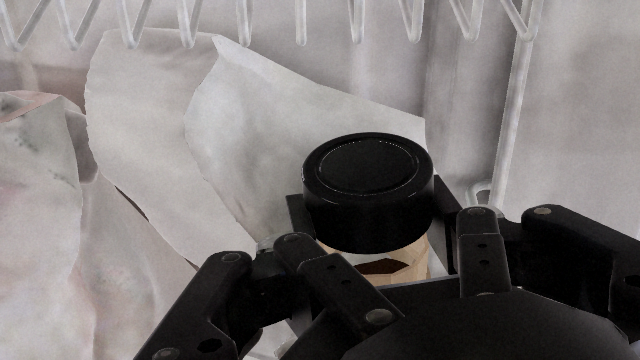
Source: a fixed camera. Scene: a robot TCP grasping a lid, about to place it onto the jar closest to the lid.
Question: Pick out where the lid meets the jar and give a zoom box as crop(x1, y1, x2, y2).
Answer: crop(260, 100, 460, 300)
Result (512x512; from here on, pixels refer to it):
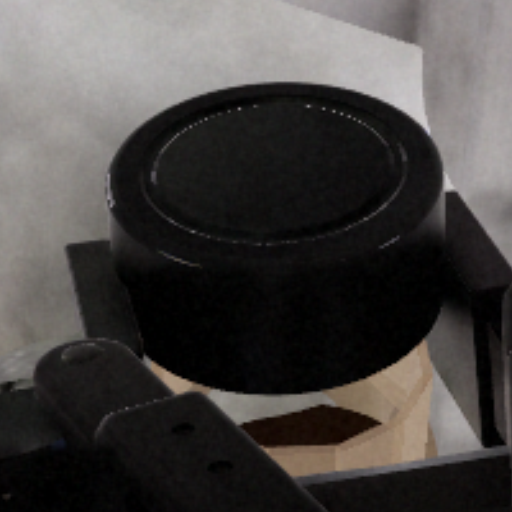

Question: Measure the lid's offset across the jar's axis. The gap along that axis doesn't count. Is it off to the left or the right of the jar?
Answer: left

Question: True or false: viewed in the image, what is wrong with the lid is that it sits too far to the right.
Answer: False

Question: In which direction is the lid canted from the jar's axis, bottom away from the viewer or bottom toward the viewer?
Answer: toward

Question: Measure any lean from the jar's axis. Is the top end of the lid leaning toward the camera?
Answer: No

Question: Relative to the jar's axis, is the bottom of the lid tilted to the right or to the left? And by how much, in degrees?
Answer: right, 4°

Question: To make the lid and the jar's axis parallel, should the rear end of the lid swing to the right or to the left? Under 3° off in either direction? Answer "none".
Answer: right

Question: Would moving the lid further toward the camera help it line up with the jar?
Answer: Yes

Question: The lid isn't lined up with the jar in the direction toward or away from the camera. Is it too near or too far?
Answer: Too far
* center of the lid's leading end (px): (279, 290)
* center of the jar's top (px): (290, 354)
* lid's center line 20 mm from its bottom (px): (272, 167)
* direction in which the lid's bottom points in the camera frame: [0.08, 0.82, 0.56]
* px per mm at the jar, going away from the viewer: 5.0
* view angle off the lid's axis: 53°
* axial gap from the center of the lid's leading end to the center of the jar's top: 5.2 mm
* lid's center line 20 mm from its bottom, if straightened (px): (284, 171)
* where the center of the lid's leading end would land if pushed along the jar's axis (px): (278, 320)
